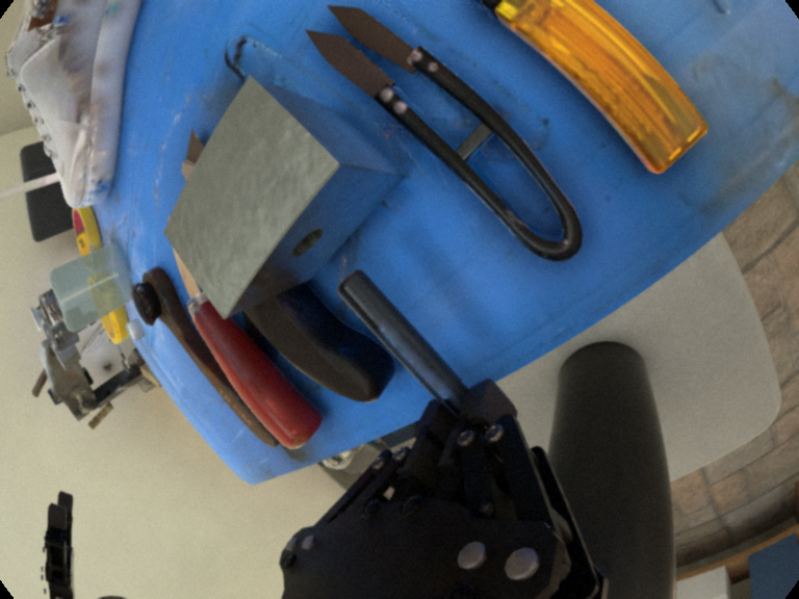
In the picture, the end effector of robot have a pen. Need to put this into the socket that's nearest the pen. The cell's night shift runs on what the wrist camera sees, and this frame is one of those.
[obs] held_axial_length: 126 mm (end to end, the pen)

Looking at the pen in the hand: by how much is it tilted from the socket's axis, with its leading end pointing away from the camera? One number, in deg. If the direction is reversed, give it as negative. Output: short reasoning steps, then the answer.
Leading end at (346, 277)
50 mm back along its center line: (449, 389)
If it were straight, that would be at (454, 395)
The difference has a component of 6.3 px farther from the camera
At about 0.97 px/mm, that's 6.3 / 0.97 = 6.5 mm
Its rear end leans asin(6.5 / 50) = 7° that way, so its leading end points closer to the camera
=> -7

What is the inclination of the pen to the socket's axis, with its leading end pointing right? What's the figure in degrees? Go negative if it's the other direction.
0

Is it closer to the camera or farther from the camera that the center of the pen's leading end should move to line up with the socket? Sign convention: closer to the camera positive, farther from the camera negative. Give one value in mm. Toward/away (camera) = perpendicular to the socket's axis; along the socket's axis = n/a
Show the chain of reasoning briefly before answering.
Leading end at (346, 277), socket at (307, 243)
Gap along the axis ≈ 14.1 mm
Pushed straight in, it lands at (317, 243)
Its miss has a component of 6.8 px farther from the camera
Scale that way ≈ 0.91 px/mm
Offset = 6.8 / 0.91 = 7.5 mm
=> 7.5

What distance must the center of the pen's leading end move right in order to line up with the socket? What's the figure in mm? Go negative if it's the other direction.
-2.1

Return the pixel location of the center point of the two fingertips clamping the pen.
(475, 396)

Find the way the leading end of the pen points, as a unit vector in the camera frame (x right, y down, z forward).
[-0.66, -0.74, -0.14]

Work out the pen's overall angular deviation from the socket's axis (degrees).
7°
